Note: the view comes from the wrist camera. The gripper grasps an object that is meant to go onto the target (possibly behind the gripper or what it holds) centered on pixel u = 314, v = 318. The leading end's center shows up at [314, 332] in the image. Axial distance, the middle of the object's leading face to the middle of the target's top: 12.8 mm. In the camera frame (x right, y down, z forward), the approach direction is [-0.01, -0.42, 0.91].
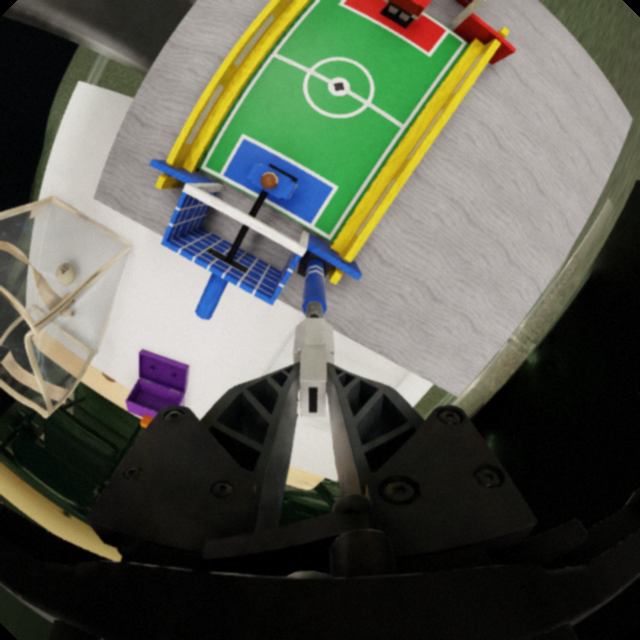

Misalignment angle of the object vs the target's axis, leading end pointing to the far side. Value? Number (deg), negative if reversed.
-11
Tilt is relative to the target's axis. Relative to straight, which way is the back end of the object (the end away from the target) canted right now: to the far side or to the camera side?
Far side
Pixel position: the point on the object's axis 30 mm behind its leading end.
[313, 383]
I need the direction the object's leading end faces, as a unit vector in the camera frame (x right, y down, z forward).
[0.00, -0.59, 0.81]
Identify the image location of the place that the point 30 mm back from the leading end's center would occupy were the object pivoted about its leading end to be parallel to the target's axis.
[313, 371]
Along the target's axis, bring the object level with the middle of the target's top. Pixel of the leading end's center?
[314, 320]
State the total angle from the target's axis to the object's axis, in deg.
11°
